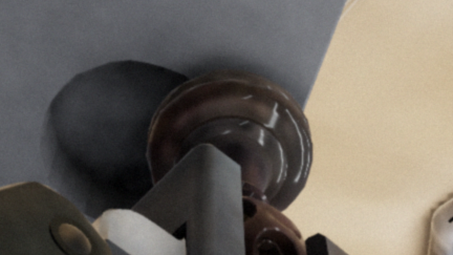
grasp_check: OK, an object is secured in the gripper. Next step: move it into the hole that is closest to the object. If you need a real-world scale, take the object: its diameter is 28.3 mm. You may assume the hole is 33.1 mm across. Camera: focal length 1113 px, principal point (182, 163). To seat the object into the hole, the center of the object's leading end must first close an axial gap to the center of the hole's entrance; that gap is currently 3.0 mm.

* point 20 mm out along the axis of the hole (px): (123, 199)
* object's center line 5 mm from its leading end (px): (229, 153)
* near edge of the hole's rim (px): (136, 59)
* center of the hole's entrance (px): (131, 147)
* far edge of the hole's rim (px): (127, 228)
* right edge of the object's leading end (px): (309, 146)
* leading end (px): (229, 140)
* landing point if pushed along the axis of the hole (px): (228, 133)
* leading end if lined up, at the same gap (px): (130, 154)

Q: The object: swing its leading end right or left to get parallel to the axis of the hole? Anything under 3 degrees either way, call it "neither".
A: neither

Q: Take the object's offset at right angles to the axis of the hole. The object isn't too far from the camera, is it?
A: No, it isn't.

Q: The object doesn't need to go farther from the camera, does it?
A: Yes, it does.
